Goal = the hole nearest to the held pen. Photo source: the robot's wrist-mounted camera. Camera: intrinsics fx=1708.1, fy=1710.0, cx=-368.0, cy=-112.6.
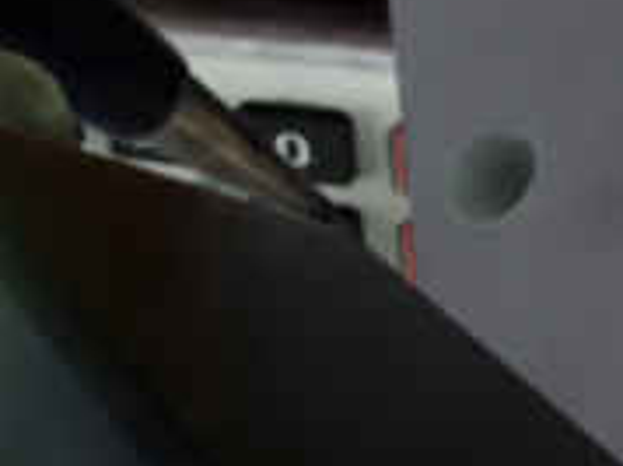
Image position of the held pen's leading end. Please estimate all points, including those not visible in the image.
[331, 218]

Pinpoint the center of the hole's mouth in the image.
[492, 175]

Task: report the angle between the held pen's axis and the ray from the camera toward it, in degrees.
57°

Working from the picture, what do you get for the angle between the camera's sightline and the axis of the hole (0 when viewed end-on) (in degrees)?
49°

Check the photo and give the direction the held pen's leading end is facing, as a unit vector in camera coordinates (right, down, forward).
[0.83, 0.54, 0.15]

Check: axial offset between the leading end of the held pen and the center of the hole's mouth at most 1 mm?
no

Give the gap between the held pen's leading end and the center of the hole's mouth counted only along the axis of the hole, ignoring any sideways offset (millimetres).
9.7 mm

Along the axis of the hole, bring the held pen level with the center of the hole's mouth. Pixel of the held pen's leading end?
[426, 267]

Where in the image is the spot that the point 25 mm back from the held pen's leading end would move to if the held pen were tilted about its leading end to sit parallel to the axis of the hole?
[67, 83]

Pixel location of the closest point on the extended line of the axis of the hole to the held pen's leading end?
[397, 123]

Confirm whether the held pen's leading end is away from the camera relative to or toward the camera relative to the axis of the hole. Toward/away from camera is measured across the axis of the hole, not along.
away

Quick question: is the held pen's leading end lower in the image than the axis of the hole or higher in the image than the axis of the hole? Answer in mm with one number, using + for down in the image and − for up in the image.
8.6

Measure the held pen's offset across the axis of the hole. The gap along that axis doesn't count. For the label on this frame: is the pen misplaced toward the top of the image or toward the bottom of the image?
Bottom

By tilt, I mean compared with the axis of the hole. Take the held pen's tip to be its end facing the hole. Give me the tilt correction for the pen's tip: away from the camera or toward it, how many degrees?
Away from the camera, 5°

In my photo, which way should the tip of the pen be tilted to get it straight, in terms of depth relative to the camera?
Away from the camera

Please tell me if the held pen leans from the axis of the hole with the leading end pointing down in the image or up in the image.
down

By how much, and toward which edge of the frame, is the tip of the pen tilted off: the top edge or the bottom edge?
6° toward the bottom edge
